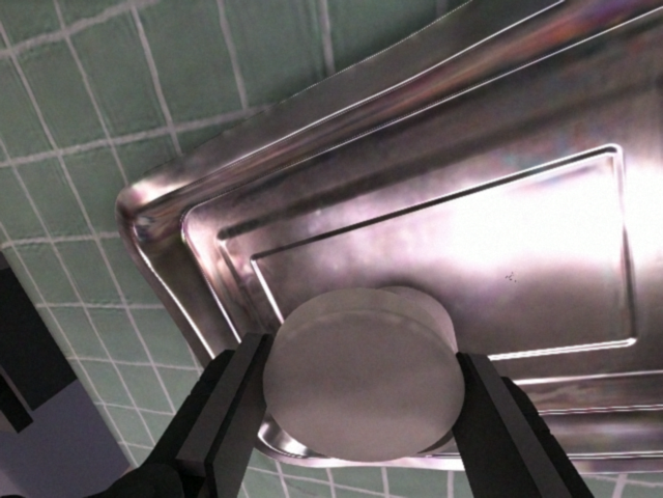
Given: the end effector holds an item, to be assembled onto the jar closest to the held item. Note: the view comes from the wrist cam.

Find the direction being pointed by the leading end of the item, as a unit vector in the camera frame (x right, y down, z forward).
[0.08, -0.37, 0.92]
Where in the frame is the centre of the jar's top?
(392,409)
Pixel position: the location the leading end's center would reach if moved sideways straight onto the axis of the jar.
(390,424)
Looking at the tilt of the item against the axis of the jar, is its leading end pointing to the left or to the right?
left
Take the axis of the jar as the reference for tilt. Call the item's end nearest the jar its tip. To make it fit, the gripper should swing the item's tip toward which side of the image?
Right
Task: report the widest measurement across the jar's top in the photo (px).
143
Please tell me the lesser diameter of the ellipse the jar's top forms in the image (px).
97
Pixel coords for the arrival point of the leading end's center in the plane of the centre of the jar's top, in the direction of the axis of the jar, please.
(363,352)
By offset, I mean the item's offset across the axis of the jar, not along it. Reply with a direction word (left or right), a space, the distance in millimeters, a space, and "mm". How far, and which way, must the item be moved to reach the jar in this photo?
right 11.8 mm
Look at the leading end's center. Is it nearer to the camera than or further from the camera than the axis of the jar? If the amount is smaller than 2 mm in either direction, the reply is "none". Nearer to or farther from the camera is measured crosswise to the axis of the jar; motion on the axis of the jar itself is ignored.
nearer
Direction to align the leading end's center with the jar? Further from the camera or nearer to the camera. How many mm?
21.5 mm further
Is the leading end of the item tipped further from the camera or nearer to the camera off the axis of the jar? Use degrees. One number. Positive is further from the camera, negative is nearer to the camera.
1
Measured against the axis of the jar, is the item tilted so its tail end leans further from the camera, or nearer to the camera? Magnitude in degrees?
1° nearer
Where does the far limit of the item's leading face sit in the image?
(353,426)
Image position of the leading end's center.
(360,365)
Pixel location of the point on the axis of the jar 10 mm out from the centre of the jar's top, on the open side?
(389,437)
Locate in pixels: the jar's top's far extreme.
(384,453)
